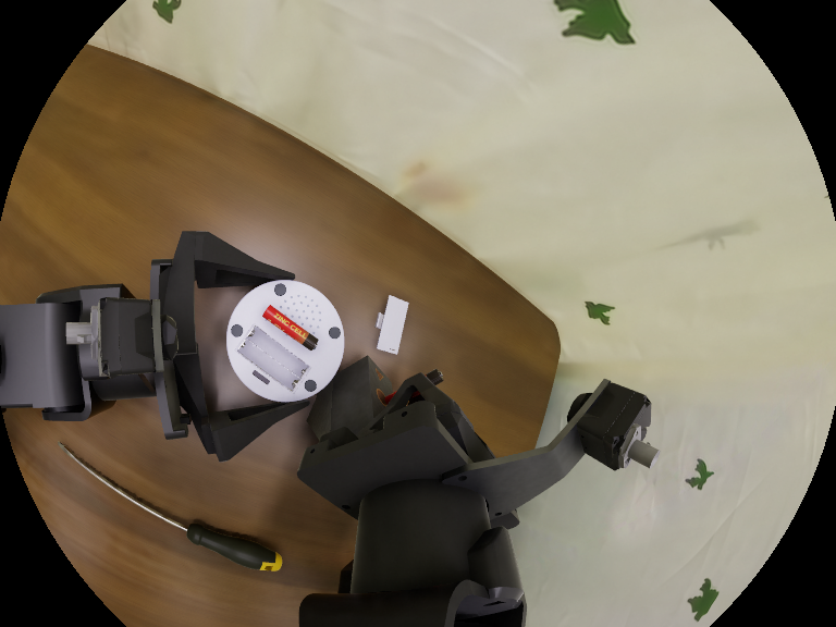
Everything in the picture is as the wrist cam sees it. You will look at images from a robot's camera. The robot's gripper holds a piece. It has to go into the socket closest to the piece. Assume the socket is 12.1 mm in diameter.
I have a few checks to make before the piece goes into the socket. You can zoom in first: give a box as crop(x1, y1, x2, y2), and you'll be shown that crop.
crop(330, 340, 440, 450)
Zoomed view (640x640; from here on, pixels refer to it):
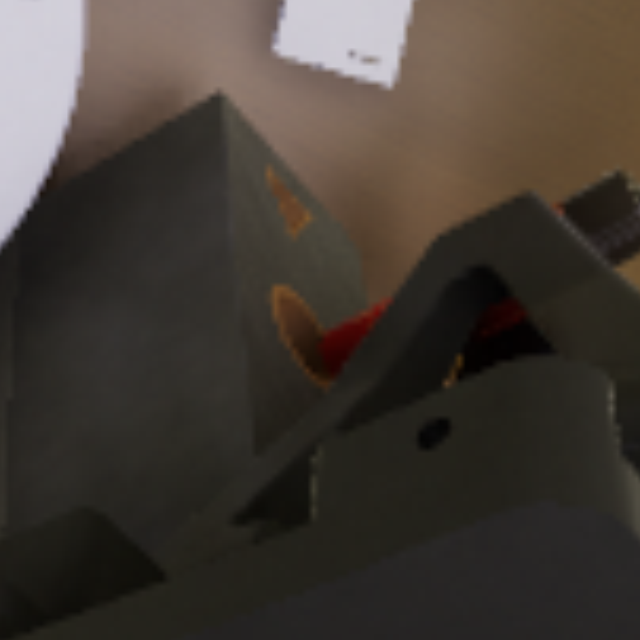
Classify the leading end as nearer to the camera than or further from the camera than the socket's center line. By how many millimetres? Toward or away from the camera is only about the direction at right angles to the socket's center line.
Unclear from this view: probably between 2 mm nearer and 9 mm further. A closer look or another angle would help.
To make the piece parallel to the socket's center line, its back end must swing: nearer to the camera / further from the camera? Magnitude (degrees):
further, 1°
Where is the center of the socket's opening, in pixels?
(305, 337)
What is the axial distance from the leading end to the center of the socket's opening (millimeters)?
0 mm
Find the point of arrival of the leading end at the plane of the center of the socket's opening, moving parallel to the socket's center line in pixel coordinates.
(337, 372)
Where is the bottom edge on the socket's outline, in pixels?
(330, 380)
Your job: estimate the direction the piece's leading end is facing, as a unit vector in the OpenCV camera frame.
[-0.85, 0.52, 0.09]
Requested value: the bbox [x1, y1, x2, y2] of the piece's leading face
[316, 334, 363, 407]
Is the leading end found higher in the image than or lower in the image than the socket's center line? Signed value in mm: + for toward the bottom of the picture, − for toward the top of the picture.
6
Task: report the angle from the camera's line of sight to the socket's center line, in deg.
71°
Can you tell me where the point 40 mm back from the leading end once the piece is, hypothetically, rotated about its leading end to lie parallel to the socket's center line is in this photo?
(620, 215)
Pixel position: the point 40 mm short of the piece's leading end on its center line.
(620, 216)
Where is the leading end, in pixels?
(340, 371)
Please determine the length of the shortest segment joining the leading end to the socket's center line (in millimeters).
7 mm
